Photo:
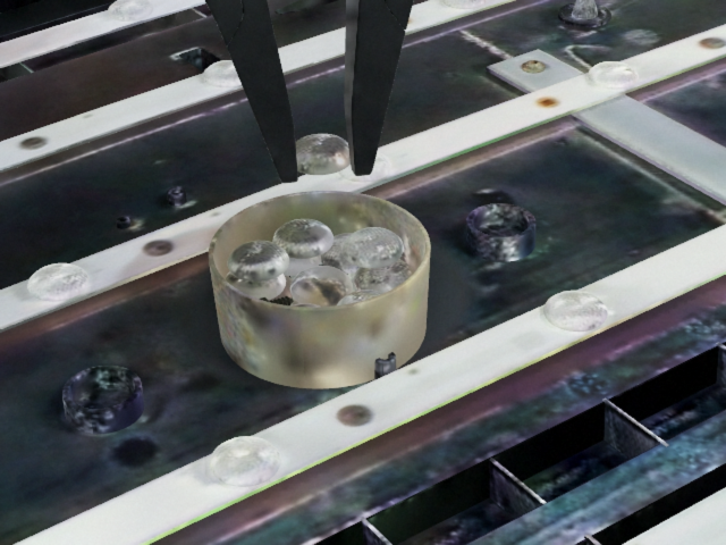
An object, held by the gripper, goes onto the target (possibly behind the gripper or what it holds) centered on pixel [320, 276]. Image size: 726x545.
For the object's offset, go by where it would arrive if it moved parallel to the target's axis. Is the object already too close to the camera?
Yes
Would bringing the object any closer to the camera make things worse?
Yes
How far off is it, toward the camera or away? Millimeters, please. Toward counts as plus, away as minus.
+4 mm
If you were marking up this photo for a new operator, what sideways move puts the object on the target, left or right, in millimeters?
Left, 1 mm
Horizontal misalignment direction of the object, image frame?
right
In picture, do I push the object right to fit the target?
No
